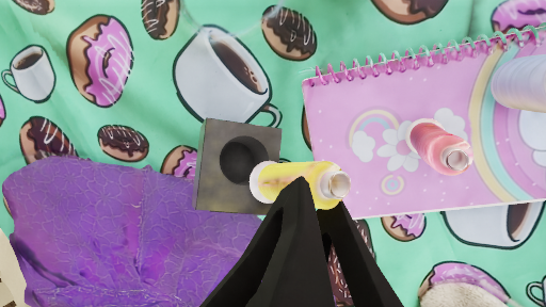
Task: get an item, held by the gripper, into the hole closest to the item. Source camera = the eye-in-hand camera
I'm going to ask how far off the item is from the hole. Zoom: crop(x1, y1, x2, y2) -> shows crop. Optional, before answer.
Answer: crop(210, 90, 410, 290)
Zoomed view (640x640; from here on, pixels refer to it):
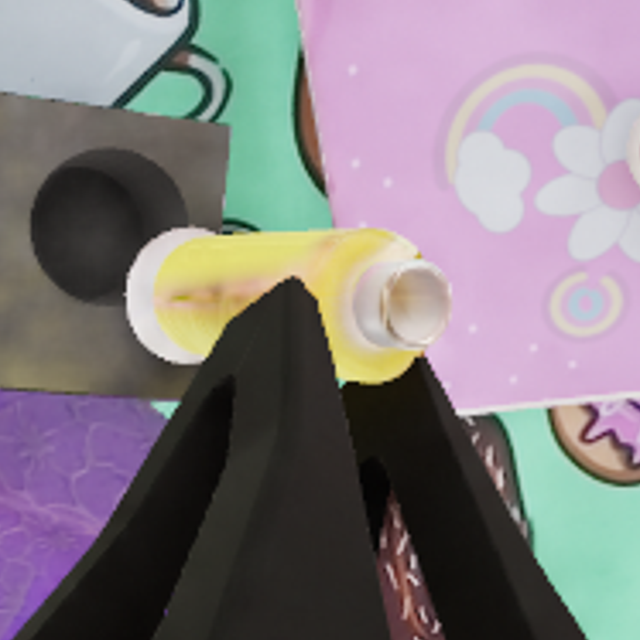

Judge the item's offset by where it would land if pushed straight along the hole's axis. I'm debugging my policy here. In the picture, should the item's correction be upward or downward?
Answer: Upward

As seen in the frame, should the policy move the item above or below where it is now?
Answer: Above

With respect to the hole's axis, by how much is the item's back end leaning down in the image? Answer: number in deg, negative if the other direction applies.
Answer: 0

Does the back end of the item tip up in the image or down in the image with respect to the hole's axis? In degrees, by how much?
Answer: 0°

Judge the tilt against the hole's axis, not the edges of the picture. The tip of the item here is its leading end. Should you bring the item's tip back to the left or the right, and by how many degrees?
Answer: The right, 10°

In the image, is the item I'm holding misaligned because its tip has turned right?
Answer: No
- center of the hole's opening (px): [110, 226]
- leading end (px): [188, 295]
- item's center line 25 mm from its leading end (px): [260, 298]
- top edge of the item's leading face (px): [188, 226]
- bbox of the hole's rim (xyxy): [29, 147, 188, 306]
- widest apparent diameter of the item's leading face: 135 px
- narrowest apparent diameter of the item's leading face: 124 px
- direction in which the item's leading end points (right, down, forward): [-0.44, 0.05, 0.90]
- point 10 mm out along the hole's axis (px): [123, 224]

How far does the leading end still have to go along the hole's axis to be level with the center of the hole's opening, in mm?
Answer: Unclear from nearly end-on: roughly 0 to 16 mm. A look from the side would settle it.
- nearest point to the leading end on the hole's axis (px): [115, 225]
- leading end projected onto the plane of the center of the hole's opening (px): [182, 294]
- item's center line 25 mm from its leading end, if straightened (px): [233, 297]
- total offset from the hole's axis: 17.1 mm
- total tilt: 10°
